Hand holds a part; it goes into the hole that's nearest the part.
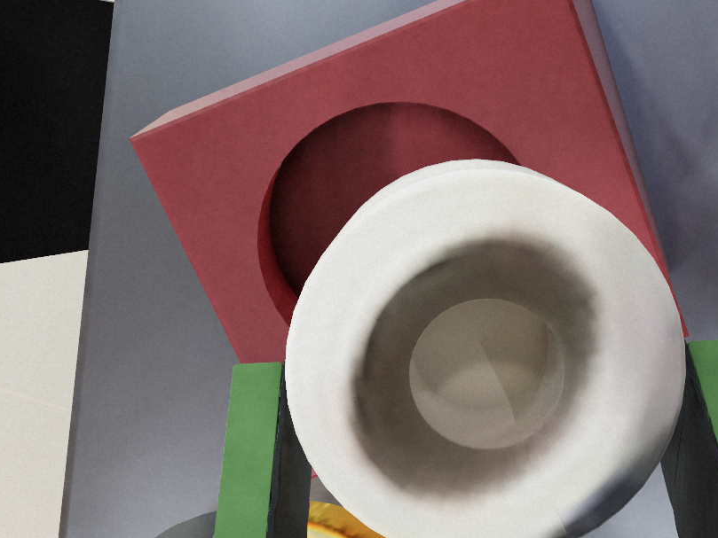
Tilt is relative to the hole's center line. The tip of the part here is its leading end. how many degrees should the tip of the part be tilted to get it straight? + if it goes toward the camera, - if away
+8°
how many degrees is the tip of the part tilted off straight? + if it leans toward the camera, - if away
-8°
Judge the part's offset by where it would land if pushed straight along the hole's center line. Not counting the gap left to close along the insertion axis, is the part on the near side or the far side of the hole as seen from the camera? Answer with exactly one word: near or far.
far
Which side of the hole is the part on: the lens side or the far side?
the far side
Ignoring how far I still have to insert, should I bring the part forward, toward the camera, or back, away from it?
I should bring it forward.
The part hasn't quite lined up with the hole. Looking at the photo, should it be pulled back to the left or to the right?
It should be pulled back to the left.
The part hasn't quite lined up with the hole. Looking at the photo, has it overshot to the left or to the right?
It has overshot to the right.
